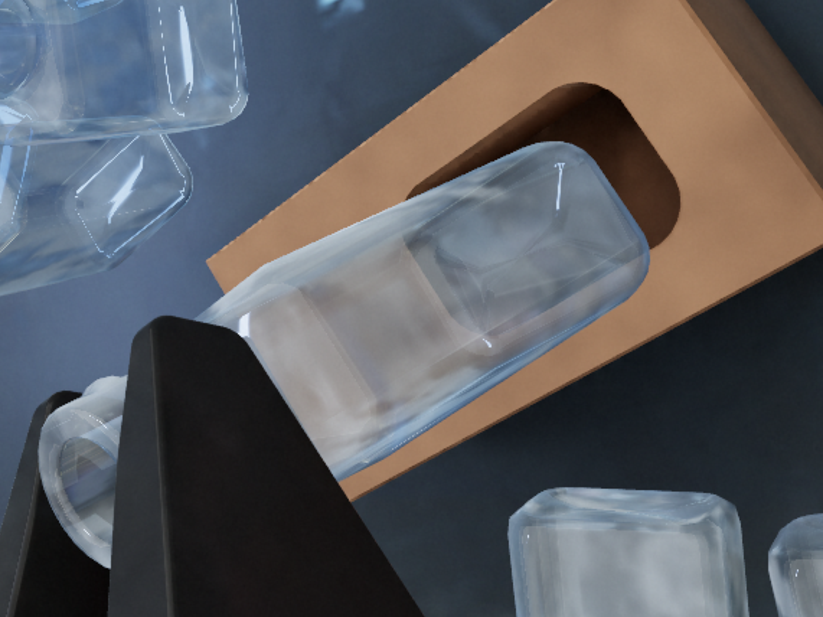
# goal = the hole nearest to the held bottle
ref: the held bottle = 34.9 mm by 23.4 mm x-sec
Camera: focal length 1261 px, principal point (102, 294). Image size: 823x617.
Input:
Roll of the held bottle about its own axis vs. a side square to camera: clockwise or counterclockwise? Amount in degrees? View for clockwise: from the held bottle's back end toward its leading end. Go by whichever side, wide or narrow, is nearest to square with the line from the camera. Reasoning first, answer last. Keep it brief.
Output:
Across its leading end, its midline runs from (482, 185) to (572, 323)
Square to the camera, that would run from (484, 183) to (570, 324)
So it's rolled about 2° counterclockwise
Final answer: 2° counterclockwise

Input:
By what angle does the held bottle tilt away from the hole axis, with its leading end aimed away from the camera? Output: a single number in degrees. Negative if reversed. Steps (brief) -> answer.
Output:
Leading end at (527, 253)
50 mm back along its center line: (295, 381)
If it were straight, that would be at (375, 312)
The difference has a component of 106.4 px away from the camera
At about 8.13 px/mm, that's 106.4 / 8.13 = 13.1 mm
Its back end leans asin(13.1 / 50) = 15° that way, so its leading end points toward the camera
Final answer: -15

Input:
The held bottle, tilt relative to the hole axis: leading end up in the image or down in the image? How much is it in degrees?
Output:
5° up

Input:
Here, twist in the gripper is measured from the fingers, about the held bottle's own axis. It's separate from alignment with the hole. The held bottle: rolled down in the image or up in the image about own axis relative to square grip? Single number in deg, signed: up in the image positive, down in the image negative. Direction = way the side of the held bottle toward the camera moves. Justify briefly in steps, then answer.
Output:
Across its leading end, its midline runs from (482, 185) to (572, 323)
Square in the fingers, that would run from (483, 184) to (571, 323)
So it's rolled about 1° up in the image
Final answer: +1

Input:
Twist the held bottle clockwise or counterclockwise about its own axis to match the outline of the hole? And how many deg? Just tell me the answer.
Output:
1° counterclockwise

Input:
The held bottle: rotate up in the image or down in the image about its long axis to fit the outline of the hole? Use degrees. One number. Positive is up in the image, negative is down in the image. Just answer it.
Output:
+1

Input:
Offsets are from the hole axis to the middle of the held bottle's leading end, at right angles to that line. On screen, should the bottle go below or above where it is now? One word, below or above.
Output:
above

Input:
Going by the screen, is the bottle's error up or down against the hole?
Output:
The error is down on the screen.
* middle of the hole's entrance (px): (531, 213)
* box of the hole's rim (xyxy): [400, 82, 680, 335]
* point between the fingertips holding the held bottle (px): (137, 369)
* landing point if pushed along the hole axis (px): (543, 247)
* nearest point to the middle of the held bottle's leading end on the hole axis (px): (514, 218)
